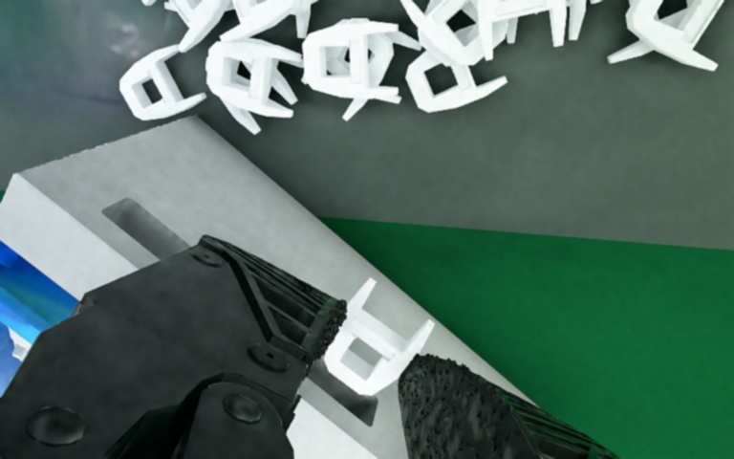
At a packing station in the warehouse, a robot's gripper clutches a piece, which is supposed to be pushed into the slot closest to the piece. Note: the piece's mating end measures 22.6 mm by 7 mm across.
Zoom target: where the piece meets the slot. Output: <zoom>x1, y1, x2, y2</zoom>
<zoom>230, 249, 440, 459</zoom>
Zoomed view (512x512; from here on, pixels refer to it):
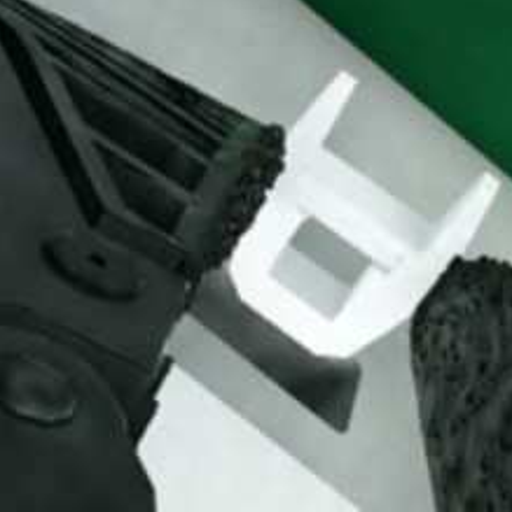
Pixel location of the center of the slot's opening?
(268, 331)
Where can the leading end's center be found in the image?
(287, 312)
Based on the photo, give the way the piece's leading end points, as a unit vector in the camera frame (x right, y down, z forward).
[-0.47, 0.77, 0.43]
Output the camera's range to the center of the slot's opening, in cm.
14.5 cm
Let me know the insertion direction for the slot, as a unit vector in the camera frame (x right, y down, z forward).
[-0.63, 0.65, 0.43]
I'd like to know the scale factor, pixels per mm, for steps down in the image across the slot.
8.5
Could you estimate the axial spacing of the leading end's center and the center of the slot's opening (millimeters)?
4.3
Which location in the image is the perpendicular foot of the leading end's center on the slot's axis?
(290, 313)
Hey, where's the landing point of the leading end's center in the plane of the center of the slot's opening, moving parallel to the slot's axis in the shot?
(265, 330)
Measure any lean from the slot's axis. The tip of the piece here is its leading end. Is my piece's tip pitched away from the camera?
Yes.
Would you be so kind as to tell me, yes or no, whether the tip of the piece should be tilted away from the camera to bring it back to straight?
No
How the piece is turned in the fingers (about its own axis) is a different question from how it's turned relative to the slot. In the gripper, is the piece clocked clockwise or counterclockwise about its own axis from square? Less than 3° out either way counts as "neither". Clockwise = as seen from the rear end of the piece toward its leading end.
Clockwise
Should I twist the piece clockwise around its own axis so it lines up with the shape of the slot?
No
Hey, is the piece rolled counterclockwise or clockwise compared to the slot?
Clockwise
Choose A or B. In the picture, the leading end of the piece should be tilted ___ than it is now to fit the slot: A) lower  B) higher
B
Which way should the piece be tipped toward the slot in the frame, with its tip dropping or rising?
rising
